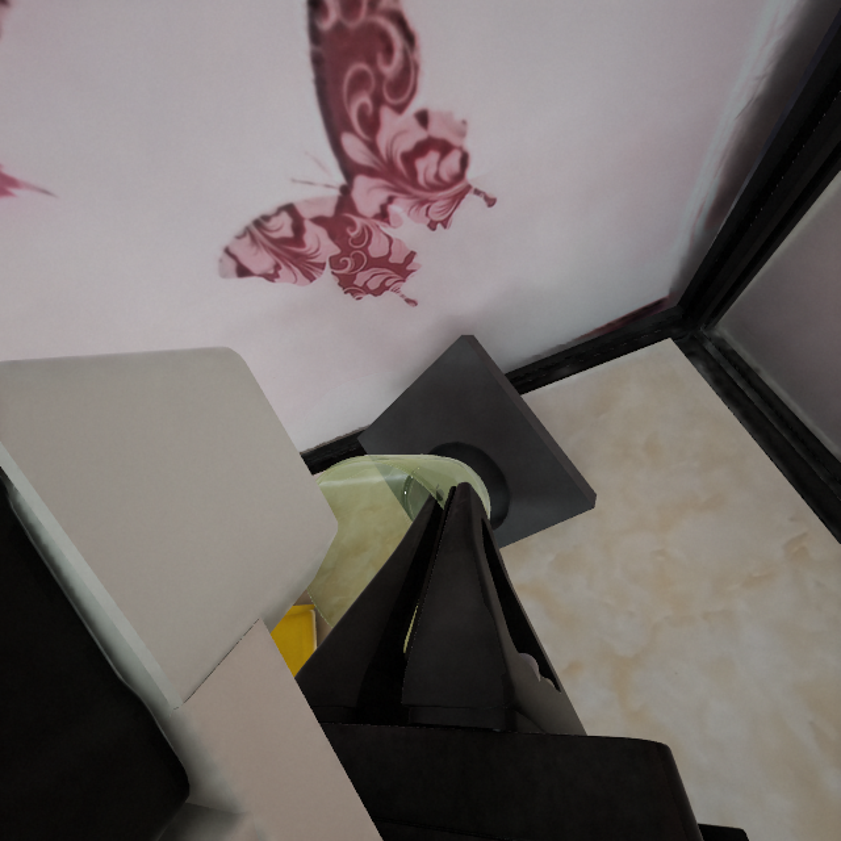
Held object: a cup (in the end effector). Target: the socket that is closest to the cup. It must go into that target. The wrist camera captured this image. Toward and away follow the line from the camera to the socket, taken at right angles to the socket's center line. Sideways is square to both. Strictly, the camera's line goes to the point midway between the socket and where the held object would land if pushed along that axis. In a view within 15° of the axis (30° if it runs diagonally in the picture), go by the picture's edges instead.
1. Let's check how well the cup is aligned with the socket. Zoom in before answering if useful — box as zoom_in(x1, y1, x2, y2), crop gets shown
zoom_in(270, 340, 570, 640)
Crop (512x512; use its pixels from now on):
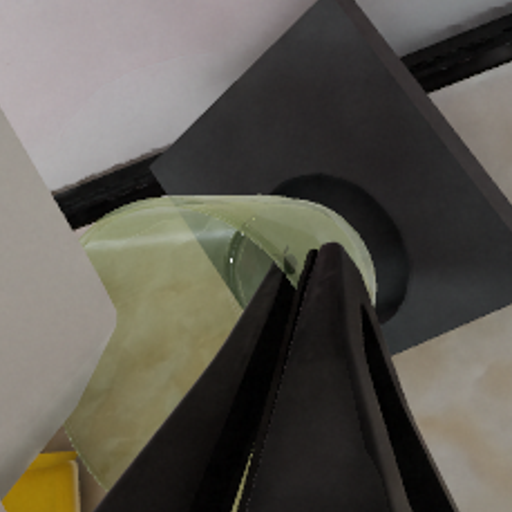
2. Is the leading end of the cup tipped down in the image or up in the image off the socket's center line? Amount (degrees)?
Down, 3°
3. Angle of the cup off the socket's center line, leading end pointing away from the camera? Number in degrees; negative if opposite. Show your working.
Leading end at x=298, y=277
50 mm back along its center line: x=243, y=317
If it were straight, that would be at x=227, y=343
The difference has a component of 26.0 px closer to the camera
At about 2.24 px/mm, that's 26.0 / 2.24 = 11.6 mm
Its rear end leans asin(11.6 / 50) = 13° that way, so its leading end points farther from the camera
Answer: 13
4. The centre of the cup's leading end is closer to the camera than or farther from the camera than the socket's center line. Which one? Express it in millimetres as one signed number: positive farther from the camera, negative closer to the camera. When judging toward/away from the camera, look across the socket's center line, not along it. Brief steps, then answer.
Leading end at x=298, y=277, socket at x=325, y=255
Gap along the axis ≈ 8.1 mm
Pushed straight in, it lands at x=307, y=269
Its miss has a component of 22.3 px farther from the camera
Scale that way ≈ 2.01 px/mm
Offset = 22.3 / 2.01 = 11.1 mm
Answer: 11.1
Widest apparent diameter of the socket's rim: 175 px
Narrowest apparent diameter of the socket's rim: 138 px
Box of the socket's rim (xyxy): [254, 173, 409, 333]
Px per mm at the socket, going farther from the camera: 2.1
